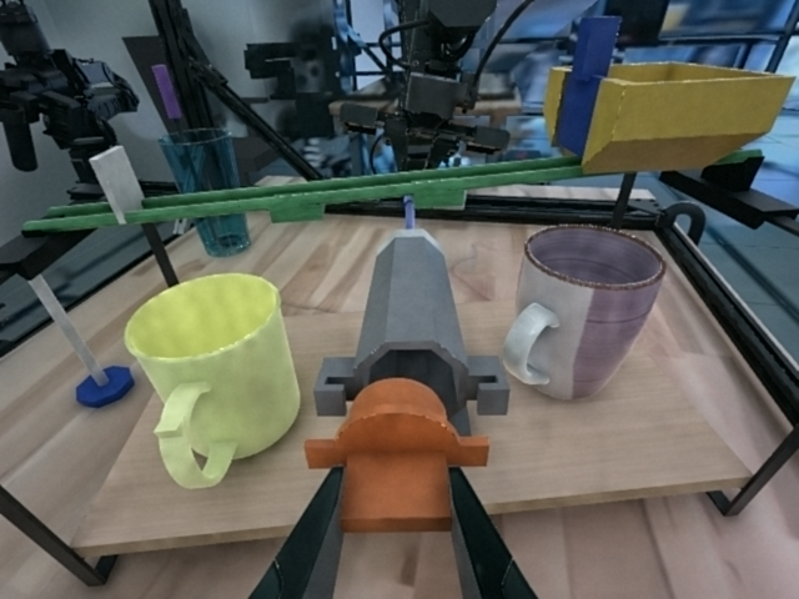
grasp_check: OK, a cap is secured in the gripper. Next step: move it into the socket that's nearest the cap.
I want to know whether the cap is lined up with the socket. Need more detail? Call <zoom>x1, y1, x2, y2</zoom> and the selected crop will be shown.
<zoom>280, 300, 560, 580</zoom>
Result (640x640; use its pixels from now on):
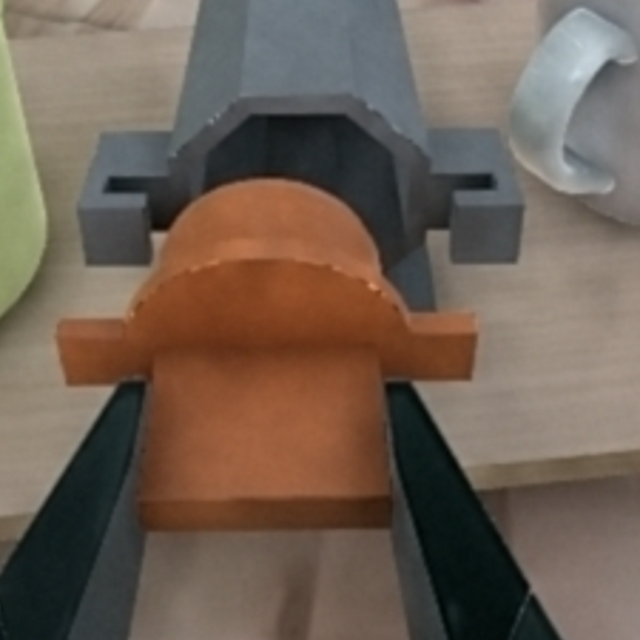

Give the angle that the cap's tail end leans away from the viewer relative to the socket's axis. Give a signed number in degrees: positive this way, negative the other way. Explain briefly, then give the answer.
If it were straight, the cap would be seen about 43° from end-on
It's seen about 47° from end-on
Its tail end leans 47 - 43 = 4° away from the viewer, so its leading end points toward the viewer
Answer: 4

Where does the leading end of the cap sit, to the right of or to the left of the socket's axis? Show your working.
Leading end at (268, 253), socket at (299, 203)
Gap along the axis ≈ 10.1 mm
Pushed straight in, it lands at (269, 215)
Its miss has a component of 29.5 px to the left
Scale that way ≈ 5.36 px/mm
Offset = 29.5 / 5.36 = 5.5 mm
Answer: Left

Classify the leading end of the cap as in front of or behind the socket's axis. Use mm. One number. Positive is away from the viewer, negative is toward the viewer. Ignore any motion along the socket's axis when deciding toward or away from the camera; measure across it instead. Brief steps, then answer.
Leading end at (268, 253), socket at (299, 203)
Gap along the axis ≈ 10.1 mm
Pushed straight in, it lands at (269, 215)
Its miss has a component of 12.8 px away from the viewer
Scale that way ≈ 4.21 px/mm
Offset = 12.8 / 4.21 = 3.0 mm
Answer: 3.0

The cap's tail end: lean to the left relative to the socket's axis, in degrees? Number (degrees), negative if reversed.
-1
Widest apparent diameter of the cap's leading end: 206 px
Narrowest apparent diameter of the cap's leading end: 146 px
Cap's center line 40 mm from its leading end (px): (265, 472)
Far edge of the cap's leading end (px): (268, 322)
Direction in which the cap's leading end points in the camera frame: [0.01, -0.52, 0.86]
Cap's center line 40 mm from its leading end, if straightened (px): (260, 458)
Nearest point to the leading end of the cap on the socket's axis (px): (299, 241)
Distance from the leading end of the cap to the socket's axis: 6.3 mm
